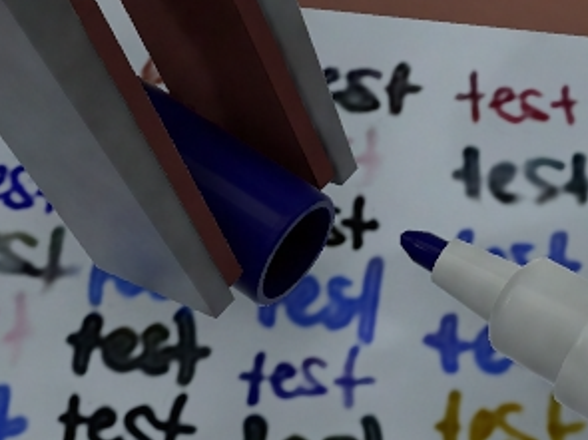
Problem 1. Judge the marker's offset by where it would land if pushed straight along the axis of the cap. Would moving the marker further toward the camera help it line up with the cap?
Yes

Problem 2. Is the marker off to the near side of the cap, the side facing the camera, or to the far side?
far

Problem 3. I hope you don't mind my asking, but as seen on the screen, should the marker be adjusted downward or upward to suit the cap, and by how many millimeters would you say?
Downward, 9.1 mm

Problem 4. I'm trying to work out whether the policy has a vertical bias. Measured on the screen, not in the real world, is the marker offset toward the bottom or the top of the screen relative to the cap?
Top

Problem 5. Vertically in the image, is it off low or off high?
High

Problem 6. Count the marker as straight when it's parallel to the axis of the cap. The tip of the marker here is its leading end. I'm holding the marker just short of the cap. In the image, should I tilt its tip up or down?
Up

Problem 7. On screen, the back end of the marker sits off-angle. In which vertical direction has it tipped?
Up

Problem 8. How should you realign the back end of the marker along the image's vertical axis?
Tilt it down
